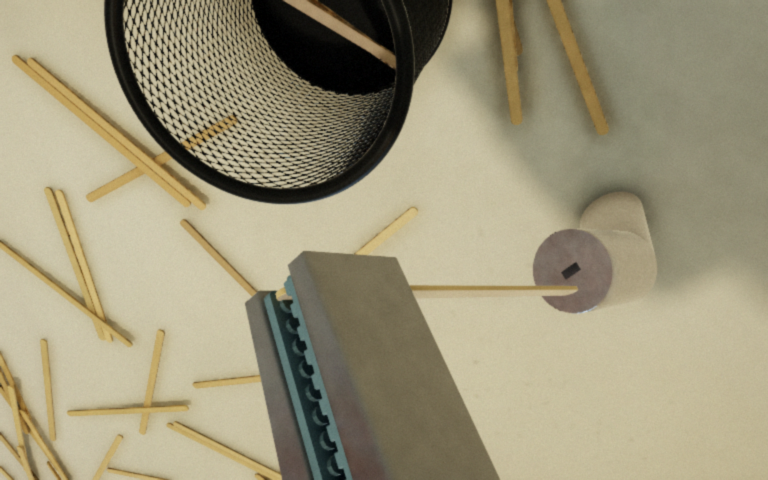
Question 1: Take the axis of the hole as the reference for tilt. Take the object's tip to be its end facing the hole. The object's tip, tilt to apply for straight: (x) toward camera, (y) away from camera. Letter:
y

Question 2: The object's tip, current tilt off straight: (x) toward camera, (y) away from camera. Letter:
x

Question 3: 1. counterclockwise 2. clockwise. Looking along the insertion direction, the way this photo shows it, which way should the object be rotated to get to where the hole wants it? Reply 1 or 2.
1

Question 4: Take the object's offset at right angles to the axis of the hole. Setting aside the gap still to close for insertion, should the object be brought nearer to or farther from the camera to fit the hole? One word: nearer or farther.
farther

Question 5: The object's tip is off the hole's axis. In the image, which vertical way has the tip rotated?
Down

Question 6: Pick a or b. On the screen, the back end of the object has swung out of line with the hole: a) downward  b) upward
b

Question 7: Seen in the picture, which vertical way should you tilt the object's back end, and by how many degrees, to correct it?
Down, 3°

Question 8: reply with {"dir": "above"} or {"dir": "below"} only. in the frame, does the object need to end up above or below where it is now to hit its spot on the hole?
{"dir": "above"}

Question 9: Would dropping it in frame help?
No
